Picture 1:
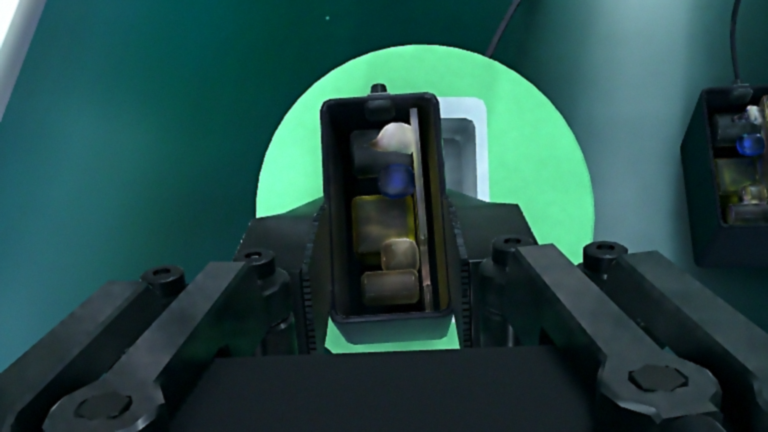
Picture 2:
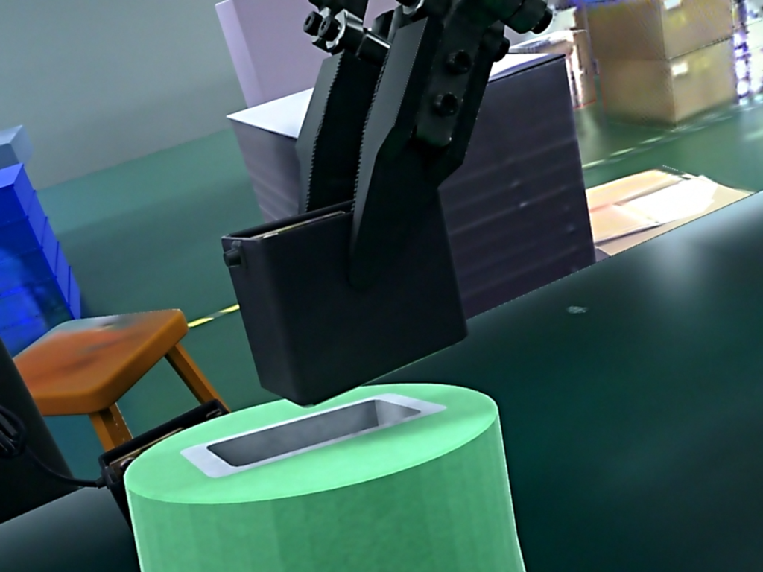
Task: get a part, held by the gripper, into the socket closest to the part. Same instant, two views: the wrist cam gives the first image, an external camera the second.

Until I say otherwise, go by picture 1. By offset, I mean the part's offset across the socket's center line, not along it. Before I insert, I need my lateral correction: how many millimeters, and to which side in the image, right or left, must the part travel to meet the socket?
11.6 mm, right
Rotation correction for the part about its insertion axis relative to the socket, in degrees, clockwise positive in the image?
+3
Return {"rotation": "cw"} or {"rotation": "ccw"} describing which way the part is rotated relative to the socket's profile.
{"rotation": "ccw"}
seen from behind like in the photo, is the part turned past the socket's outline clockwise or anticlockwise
anticlockwise
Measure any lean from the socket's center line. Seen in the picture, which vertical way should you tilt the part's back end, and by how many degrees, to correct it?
Down, 7°
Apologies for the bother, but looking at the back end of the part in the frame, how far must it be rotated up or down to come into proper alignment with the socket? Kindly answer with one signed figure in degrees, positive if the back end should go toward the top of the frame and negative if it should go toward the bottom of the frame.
-7°
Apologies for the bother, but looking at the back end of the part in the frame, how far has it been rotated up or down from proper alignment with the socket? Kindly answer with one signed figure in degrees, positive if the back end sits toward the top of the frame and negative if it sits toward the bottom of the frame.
+7°
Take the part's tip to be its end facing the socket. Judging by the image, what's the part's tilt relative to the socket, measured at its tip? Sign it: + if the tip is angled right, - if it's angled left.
6°
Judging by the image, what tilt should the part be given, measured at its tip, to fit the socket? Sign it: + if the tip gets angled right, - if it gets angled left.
-6°
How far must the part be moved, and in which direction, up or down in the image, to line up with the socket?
12.6 mm up
